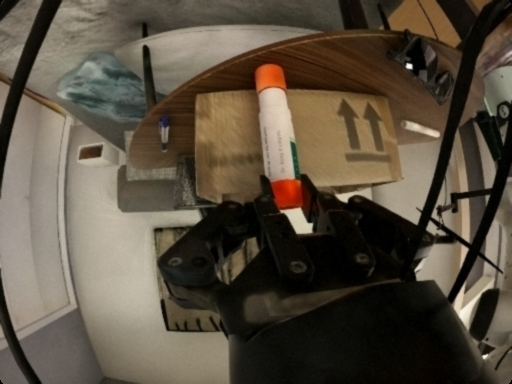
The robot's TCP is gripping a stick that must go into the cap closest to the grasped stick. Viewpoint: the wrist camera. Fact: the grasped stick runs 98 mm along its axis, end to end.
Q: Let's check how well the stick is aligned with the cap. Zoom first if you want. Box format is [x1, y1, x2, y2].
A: [210, 70, 370, 230]
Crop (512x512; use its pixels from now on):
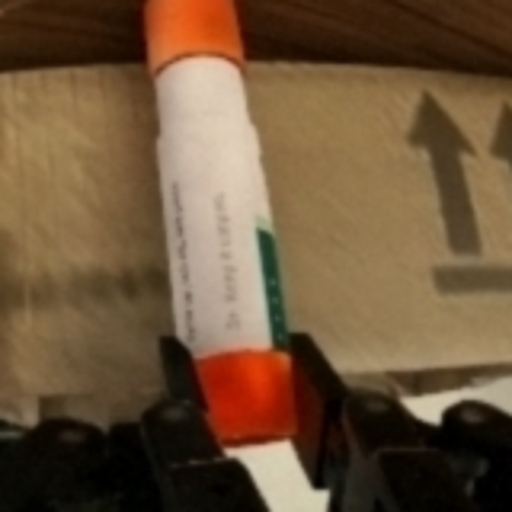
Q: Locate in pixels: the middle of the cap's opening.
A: (198, 76)
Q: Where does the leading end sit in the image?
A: (198, 81)
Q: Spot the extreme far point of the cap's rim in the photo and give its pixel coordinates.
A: (201, 96)
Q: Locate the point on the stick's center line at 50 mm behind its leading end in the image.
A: (221, 246)
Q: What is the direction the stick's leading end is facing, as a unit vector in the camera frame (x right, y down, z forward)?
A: [-0.09, -0.98, 0.18]
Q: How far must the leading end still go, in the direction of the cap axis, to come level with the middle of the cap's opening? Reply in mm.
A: 2 mm
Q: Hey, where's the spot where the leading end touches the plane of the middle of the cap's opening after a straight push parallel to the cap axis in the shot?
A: (197, 76)
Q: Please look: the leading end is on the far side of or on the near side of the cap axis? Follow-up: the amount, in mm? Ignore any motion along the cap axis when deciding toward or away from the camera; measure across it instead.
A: 0 mm
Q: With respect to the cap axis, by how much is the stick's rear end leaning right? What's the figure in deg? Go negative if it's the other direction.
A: 0.7
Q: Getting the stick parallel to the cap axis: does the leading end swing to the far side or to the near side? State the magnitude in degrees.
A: near side, 5.6 degrees
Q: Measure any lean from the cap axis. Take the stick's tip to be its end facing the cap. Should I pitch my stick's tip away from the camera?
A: No.
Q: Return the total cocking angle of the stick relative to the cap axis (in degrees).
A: 5.7 degrees
